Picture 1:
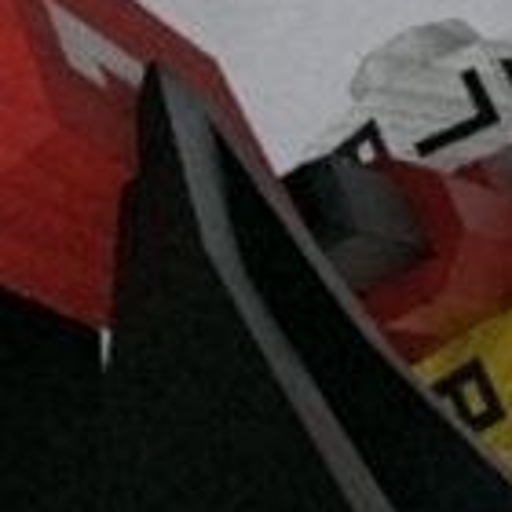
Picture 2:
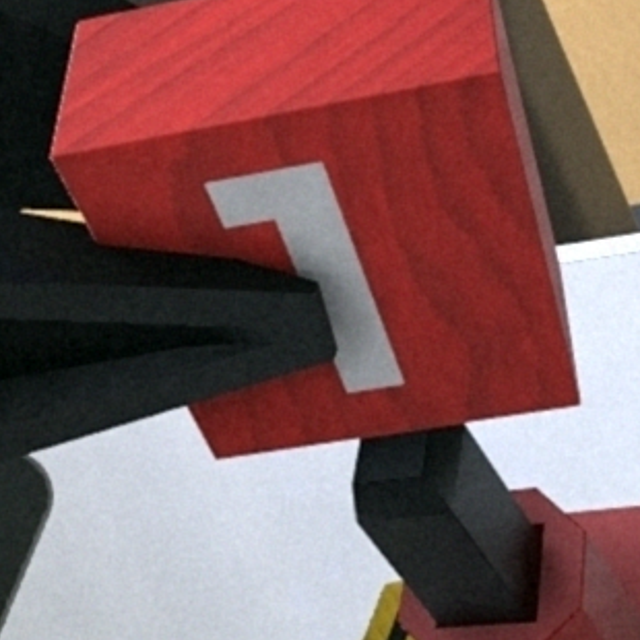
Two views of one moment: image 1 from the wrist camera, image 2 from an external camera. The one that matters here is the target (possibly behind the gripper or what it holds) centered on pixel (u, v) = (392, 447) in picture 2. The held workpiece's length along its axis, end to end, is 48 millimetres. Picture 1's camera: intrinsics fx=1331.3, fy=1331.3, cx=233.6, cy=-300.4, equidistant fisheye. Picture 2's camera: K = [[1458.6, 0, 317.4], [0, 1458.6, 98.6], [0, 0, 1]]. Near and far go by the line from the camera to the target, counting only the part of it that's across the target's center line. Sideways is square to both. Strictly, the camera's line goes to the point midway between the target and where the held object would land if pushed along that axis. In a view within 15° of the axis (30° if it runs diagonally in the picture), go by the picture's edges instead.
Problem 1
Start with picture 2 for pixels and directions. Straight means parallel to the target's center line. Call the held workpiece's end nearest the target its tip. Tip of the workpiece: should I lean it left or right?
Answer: Right.
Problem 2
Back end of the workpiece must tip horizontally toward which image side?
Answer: Left
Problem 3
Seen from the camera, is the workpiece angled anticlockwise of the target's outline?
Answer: Yes
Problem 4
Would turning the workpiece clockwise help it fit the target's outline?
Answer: Yes.
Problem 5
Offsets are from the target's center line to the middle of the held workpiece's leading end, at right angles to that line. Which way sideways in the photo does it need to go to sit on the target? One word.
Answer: left
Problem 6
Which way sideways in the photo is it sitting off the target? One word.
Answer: right
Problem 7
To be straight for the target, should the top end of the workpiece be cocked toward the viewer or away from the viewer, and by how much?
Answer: Away from the viewer, 8°
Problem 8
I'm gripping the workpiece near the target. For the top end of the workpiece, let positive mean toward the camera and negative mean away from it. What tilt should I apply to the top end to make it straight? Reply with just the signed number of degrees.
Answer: -8
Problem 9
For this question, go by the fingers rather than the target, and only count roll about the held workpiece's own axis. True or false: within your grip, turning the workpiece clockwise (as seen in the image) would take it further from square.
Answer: False
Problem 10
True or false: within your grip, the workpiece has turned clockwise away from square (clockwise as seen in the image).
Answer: False
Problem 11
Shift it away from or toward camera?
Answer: Toward
